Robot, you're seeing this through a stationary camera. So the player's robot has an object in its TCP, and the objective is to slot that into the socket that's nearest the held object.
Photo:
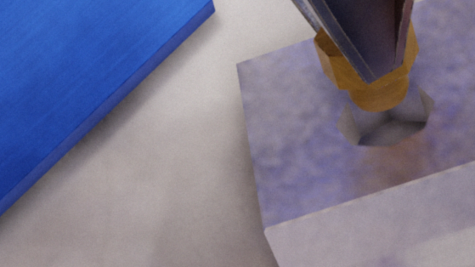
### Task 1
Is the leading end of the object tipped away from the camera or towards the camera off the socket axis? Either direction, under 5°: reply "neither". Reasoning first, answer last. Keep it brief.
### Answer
If it were straight, the object would be seen about 53° from end-on
It's seen about 54° from end-on
Its back end leans 54 - 53 = 1° away from the camera, so its leading end points towards the camera
So: neither

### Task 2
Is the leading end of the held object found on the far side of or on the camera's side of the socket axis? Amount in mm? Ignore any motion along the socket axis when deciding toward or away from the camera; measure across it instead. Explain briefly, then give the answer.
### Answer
Leading end at (381, 95), socket at (384, 113)
Gap along the axis ≈ 0.4 mm
Pushed straight in, it lands at (381, 97)
Its miss has a component of 16.8 px away from the camera
Scale that way ≈ 2.37 px/mm
Offset = 16.8 / 2.37 = 7.1 mm
So: 7.1 mm to the far side

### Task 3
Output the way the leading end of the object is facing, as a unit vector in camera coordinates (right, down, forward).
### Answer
[0.30, 0.79, 0.54]

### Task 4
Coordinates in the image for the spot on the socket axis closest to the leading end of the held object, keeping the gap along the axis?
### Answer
(384, 112)
